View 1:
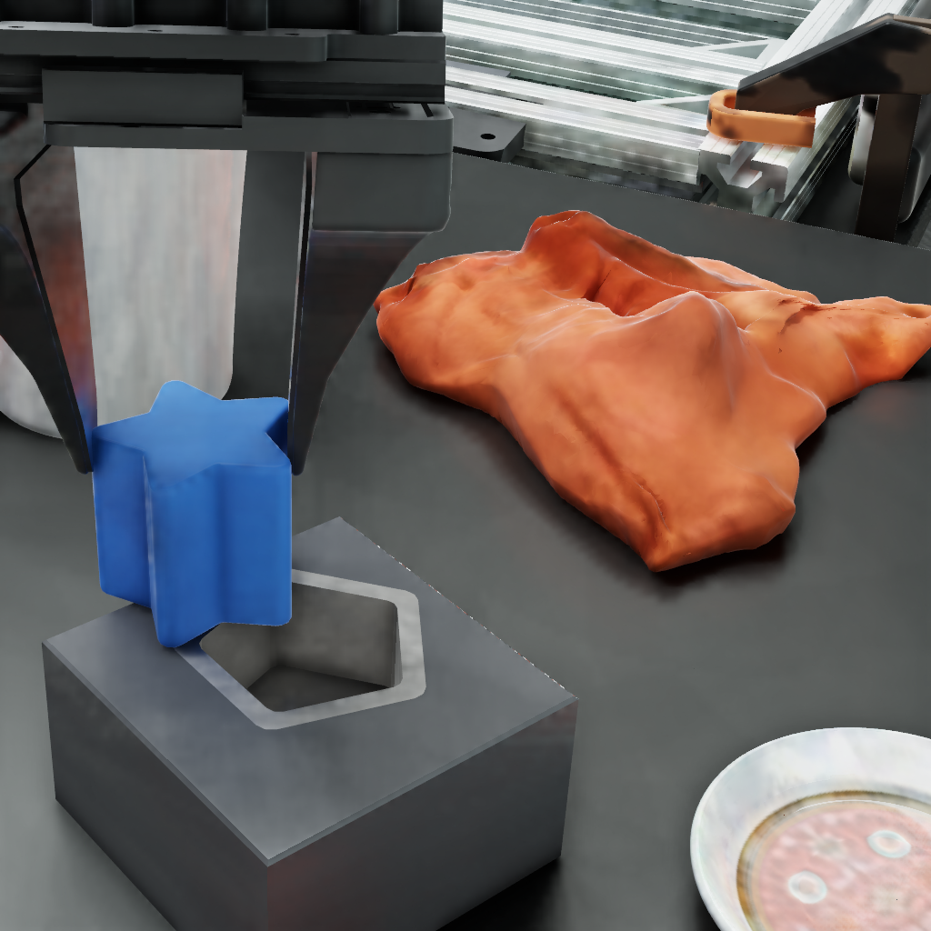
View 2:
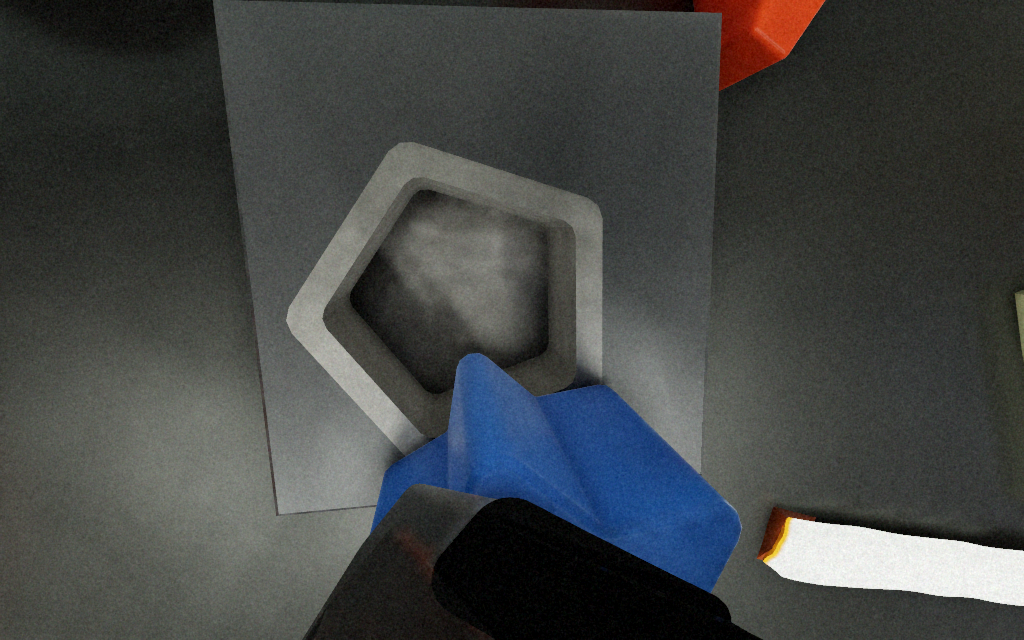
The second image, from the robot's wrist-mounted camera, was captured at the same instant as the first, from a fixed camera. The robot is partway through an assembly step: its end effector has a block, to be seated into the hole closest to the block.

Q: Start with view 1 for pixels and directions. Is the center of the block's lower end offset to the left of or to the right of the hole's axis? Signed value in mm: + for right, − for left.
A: -21.9
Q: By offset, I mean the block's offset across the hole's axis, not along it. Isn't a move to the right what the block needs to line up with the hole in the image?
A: Yes
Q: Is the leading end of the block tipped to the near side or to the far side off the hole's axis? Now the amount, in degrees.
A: near side, 0.7 degrees
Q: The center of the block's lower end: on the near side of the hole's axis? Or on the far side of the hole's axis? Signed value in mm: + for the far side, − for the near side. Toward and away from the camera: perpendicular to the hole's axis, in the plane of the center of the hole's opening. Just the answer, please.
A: 19.0
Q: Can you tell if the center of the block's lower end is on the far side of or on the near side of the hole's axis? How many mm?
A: far side, 19.0 mm
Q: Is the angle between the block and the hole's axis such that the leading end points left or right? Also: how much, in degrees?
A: right, 0.3 degrees
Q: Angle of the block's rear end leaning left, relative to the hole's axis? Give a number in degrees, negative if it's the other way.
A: 0.3
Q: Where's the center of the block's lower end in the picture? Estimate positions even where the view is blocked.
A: (205, 587)
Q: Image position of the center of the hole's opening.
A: (309, 642)
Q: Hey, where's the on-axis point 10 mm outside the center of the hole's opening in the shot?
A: (309, 605)
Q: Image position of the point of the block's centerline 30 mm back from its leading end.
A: (201, 471)
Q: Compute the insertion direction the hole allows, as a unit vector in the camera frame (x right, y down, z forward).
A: [-0.05, 0.84, 0.55]
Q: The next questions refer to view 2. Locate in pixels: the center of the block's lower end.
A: (512, 466)
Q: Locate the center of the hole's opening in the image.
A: (464, 311)
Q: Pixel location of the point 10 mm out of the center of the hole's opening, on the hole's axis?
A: (467, 322)
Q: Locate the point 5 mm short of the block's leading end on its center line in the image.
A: (516, 480)
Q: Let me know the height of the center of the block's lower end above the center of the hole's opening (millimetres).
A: 0.6 mm
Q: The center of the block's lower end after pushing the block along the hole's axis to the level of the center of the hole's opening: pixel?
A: (512, 465)
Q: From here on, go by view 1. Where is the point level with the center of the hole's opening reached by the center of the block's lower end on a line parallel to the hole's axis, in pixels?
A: (205, 589)
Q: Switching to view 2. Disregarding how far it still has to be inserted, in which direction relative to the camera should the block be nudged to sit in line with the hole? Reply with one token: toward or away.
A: toward
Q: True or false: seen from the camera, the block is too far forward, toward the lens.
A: False
